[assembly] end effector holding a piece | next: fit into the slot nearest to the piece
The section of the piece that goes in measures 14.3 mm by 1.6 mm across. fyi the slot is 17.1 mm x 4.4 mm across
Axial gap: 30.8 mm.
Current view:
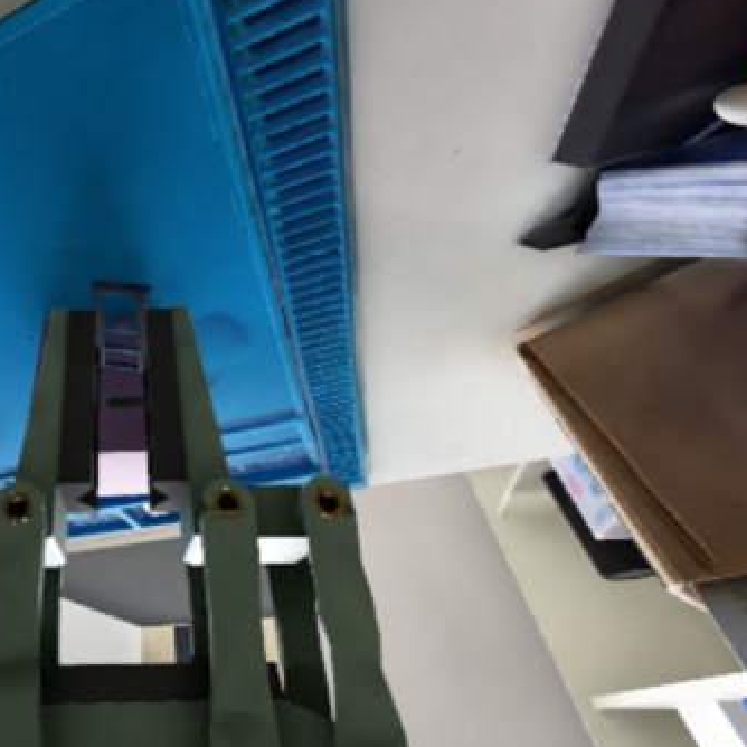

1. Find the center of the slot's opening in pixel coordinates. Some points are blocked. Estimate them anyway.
(128, 401)
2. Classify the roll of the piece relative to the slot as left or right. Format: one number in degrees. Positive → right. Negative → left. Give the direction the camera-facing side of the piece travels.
-9
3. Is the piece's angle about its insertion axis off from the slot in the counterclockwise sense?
No.
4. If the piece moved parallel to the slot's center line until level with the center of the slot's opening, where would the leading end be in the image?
(131, 416)
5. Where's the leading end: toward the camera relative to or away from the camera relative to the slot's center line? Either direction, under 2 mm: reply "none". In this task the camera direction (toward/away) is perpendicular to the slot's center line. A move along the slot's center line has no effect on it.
toward
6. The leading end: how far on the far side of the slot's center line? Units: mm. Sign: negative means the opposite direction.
-7
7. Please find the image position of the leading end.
(122, 366)
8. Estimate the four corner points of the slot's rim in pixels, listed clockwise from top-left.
(106, 398), (150, 395), (151, 405), (106, 407)
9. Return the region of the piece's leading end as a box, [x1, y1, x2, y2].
[101, 362, 144, 370]
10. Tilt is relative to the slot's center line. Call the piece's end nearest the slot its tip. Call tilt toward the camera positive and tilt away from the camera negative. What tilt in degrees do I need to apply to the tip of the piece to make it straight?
+5°
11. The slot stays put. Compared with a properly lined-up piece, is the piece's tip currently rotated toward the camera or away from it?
The tip is rotated 5° away from the camera.
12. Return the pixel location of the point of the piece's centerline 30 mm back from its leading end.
(118, 304)
